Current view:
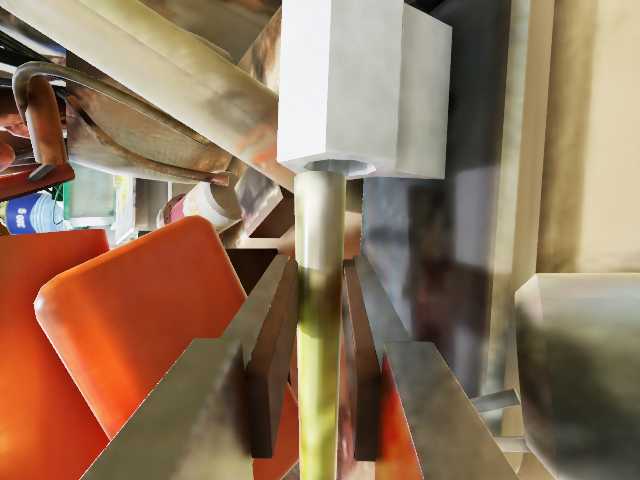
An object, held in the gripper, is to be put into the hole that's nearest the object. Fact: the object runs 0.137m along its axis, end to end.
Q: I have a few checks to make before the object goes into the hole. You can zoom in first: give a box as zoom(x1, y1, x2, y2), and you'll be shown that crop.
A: zoom(210, 140, 470, 400)
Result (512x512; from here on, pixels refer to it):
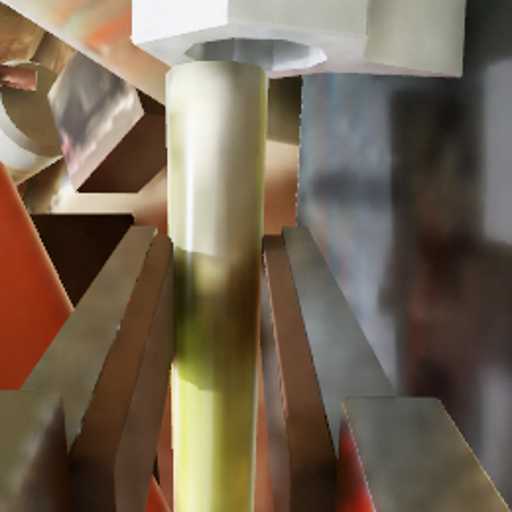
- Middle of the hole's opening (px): (255, 56)
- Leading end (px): (217, 74)
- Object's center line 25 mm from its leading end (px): (215, 253)
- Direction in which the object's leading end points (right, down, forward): [0.01, -1.00, 0.03]
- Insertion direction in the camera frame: [0.04, -1.00, -0.03]
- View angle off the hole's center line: 78°
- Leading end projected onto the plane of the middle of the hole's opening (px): (217, 59)
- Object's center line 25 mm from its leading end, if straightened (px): (209, 252)
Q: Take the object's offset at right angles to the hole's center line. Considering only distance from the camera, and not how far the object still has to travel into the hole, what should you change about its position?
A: Move it closer to the camera
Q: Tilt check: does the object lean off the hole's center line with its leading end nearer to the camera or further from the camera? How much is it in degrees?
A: Further, 3°
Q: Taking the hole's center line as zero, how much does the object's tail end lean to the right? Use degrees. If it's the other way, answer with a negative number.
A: 2
